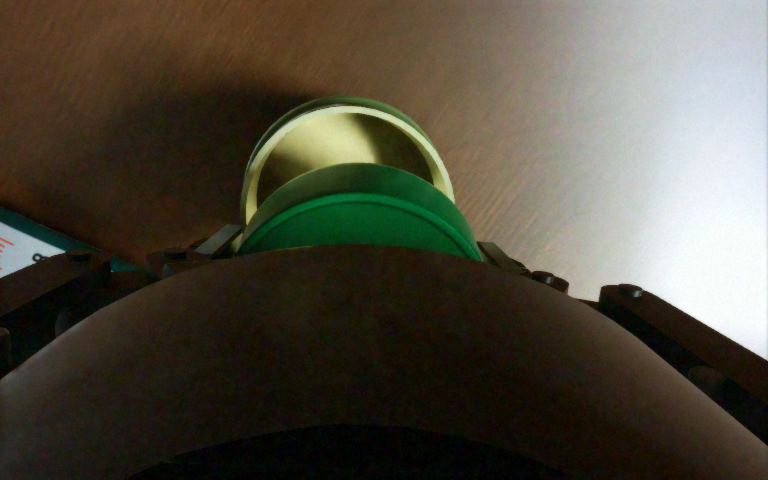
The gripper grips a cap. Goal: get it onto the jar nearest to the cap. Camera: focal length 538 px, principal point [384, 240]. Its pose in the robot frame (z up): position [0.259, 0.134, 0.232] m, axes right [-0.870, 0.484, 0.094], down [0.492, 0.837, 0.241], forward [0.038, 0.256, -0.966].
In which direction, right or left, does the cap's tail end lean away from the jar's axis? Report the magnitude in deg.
left, 4 degrees
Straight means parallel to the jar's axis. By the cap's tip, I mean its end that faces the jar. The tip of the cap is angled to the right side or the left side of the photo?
It is angled to the right side.
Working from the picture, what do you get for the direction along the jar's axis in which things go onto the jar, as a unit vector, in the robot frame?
[0.00, 0.00, -1.00]
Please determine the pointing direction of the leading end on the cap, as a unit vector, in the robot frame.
[-0.13, -0.10, -0.99]
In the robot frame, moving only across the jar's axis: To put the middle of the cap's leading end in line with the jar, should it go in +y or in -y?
-y
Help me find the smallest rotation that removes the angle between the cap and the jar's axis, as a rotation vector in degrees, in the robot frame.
[6, -8, 0]
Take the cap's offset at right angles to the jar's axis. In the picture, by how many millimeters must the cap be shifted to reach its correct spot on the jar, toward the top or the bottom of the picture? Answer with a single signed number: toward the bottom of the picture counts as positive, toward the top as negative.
-17 mm
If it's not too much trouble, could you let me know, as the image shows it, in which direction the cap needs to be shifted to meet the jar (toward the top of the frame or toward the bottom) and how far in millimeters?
Toward the top of the frame, 17 mm
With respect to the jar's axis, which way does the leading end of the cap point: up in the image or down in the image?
up
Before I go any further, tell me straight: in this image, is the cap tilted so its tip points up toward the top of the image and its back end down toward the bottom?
Yes
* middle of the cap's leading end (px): [359, 281]
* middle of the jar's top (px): [349, 216]
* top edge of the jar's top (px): [347, 104]
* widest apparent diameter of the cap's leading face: 245 px
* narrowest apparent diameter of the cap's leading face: 218 px
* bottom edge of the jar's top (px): [350, 317]
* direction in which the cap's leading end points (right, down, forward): [-0.03, -0.39, 0.92]
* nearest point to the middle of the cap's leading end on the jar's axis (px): [350, 222]
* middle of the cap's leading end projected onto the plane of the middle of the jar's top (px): [358, 273]
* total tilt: 10 degrees
